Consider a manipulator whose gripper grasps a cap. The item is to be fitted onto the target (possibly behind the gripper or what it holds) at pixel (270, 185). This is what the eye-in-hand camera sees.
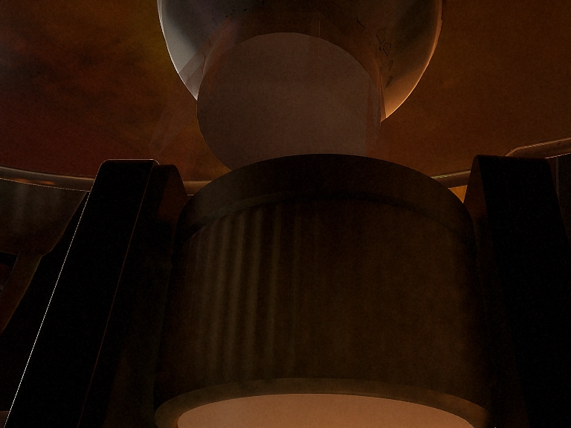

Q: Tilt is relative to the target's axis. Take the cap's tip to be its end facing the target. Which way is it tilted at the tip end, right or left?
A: left
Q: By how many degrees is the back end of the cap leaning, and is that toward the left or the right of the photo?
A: 2°, toward the right.
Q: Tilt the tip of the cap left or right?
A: Right
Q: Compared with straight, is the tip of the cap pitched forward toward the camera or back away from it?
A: The tip is pitched forward toward the camera.
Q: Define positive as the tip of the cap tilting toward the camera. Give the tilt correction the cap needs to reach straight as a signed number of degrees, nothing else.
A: -12
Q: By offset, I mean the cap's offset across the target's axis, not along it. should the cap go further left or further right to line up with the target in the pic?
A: further left
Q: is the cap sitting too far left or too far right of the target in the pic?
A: too far right
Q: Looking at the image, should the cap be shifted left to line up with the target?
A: Yes
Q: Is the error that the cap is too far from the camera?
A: Yes
